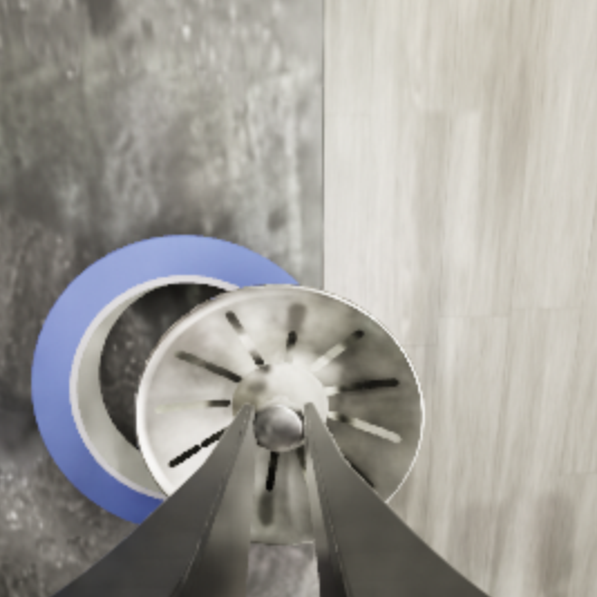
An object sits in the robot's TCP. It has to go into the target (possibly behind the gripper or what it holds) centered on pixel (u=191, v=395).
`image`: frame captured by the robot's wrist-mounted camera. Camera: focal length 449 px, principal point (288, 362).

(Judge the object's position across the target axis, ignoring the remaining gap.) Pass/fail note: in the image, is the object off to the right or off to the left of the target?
Off to the right
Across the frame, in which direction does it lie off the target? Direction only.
right
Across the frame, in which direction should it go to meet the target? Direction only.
left
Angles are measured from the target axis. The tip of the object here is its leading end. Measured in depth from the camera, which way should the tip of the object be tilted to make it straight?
Away from the camera
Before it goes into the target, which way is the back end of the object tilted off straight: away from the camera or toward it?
The back end is tilted 8° away from the camera.
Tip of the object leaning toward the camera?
Yes
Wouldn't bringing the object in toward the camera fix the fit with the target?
No
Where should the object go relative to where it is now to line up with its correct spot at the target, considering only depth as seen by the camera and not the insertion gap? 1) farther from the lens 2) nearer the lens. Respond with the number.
1
